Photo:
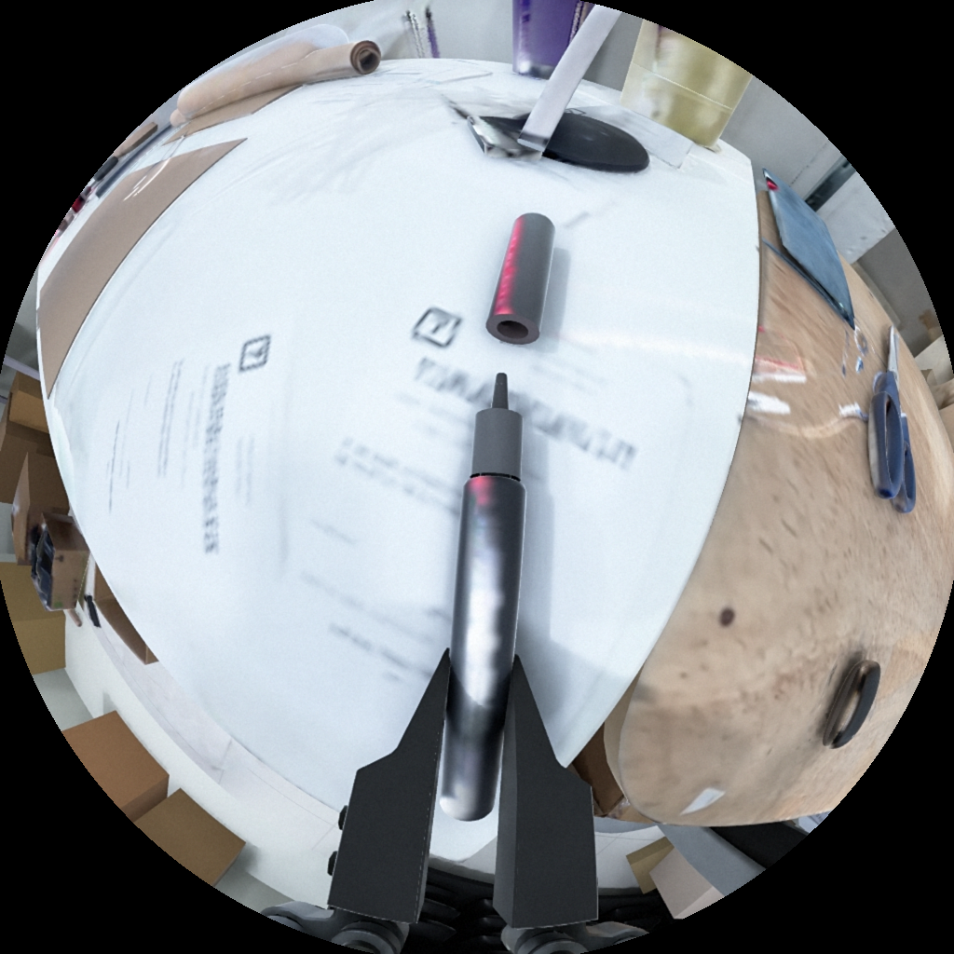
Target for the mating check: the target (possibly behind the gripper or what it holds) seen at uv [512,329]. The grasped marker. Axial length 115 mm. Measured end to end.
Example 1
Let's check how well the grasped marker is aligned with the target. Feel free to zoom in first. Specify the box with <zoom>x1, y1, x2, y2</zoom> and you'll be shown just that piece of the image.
<zoom>370, 280, 630, 540</zoom>
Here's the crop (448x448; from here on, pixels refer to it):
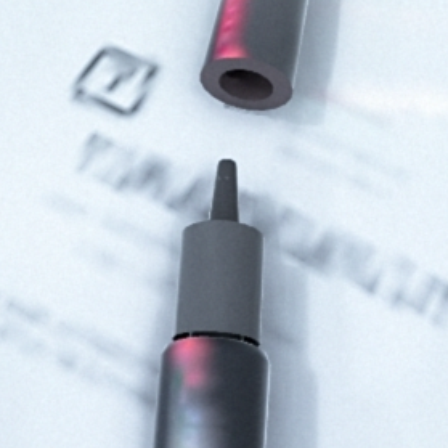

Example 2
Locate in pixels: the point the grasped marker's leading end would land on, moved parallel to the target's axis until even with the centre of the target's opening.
(245, 78)

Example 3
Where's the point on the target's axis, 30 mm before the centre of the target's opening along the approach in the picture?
(208, 256)

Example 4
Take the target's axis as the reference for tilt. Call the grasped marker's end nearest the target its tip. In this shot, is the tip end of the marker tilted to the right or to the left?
It's tilted to the left.

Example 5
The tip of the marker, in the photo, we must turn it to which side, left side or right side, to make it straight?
right

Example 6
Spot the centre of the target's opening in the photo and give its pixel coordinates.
(246, 85)

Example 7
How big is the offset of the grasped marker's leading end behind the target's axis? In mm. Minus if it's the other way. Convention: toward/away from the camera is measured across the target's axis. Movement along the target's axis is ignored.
-2.1

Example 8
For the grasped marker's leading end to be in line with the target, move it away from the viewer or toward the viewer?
away

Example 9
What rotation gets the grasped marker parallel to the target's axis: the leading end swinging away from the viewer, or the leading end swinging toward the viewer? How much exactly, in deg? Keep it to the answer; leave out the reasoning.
5.6° toward

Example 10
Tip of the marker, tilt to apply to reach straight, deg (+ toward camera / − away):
5.6°

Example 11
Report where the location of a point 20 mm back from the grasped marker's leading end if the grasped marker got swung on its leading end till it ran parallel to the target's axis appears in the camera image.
(199, 289)

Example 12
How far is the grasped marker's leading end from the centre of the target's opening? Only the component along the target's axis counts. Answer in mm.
15.6 mm

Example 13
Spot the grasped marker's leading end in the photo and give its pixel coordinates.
(227, 162)

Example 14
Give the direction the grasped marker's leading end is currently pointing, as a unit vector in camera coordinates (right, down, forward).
[0.08, -0.97, 0.23]

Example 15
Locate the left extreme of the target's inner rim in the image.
(218, 79)
